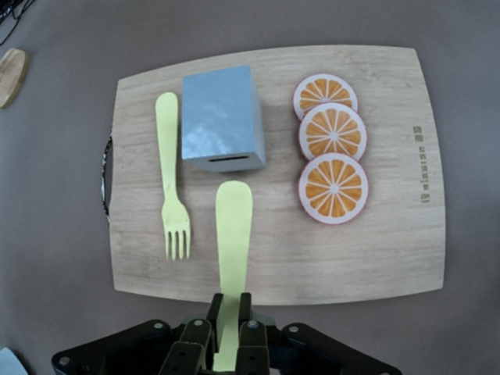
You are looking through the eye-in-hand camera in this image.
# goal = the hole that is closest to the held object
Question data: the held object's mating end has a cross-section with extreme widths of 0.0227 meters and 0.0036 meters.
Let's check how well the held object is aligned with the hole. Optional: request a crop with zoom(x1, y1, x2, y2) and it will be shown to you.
zoom(100, 100, 300, 300)
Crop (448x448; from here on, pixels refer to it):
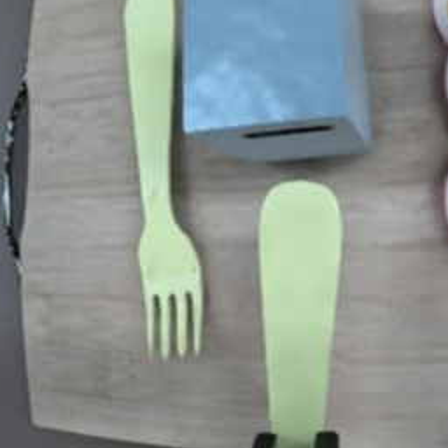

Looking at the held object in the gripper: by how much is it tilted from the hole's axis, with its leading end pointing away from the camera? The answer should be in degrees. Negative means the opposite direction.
-1

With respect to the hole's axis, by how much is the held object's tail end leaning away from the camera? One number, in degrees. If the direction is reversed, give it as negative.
1

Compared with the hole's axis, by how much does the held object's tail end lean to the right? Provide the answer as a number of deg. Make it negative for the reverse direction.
-3

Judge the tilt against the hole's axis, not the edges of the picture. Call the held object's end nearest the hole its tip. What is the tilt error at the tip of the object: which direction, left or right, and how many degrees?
Right, 3°

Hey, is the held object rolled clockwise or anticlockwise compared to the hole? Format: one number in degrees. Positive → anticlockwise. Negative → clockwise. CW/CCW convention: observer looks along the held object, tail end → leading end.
-9

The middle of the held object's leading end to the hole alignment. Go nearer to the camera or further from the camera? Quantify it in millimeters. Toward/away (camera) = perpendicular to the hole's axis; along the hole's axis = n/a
Hard to tell from this view: somewhere between 6 mm further and 16 mm further. A closer look or another angle would help.

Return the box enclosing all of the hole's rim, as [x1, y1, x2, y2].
[241, 125, 333, 138]

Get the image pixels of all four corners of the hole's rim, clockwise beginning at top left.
[241, 134], [328, 125], [333, 129], [248, 138]

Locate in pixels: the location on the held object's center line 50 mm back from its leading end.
[302, 362]

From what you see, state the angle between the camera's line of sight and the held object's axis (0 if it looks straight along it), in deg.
83°

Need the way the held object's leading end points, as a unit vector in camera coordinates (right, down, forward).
[-0.01, -1.00, 0.09]

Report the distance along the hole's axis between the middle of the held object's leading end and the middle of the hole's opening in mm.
15 mm

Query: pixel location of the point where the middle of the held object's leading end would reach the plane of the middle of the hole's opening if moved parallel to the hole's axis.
[297, 124]

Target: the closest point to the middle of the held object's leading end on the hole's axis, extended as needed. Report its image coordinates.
[290, 184]

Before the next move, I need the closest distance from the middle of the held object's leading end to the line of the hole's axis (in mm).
9 mm

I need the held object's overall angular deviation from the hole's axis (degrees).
3°
